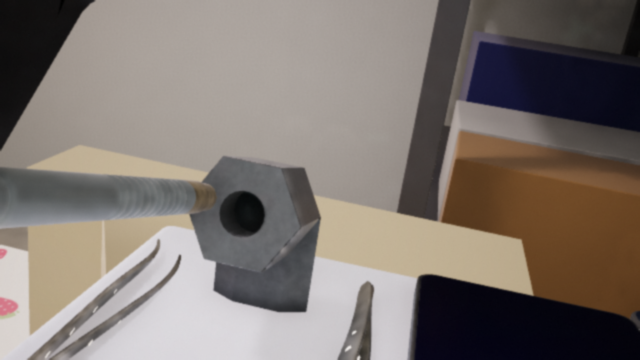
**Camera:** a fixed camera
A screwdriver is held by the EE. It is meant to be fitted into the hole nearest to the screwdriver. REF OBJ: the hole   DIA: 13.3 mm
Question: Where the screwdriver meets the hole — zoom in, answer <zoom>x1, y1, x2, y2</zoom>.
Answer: <zoom>130, 110, 300, 280</zoom>
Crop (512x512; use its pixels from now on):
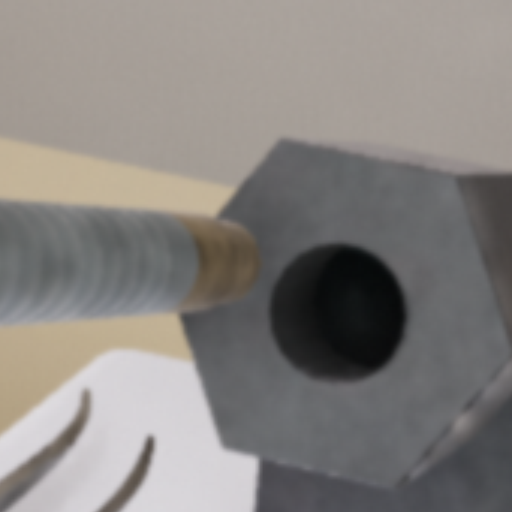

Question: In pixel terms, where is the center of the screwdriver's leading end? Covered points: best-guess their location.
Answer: [225, 262]

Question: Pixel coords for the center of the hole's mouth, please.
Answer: [337, 313]

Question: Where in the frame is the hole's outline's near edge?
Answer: [404, 300]

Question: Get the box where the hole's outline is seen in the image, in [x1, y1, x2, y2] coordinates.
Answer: [269, 243, 405, 383]

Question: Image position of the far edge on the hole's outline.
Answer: [270, 327]

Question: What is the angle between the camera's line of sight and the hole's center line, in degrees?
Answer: 16.6°

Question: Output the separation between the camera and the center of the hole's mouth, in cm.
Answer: 18.0 cm

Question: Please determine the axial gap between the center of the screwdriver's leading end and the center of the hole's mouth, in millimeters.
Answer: 16.2 mm

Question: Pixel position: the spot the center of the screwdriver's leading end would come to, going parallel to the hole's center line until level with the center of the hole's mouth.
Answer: [283, 254]

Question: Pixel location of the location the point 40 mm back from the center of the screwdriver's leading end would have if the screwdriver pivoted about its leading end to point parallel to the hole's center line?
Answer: [20, 290]

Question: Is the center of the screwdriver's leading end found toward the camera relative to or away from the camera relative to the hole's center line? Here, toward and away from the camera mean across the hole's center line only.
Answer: away

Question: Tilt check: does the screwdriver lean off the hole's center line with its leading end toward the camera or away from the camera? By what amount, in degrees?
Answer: away, 0.7°

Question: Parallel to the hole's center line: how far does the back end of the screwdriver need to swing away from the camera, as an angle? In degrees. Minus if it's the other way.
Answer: 0.7

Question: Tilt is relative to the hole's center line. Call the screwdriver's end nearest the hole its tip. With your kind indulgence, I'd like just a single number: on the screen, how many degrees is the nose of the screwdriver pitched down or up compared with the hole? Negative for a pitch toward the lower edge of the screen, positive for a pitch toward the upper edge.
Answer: -2.5°
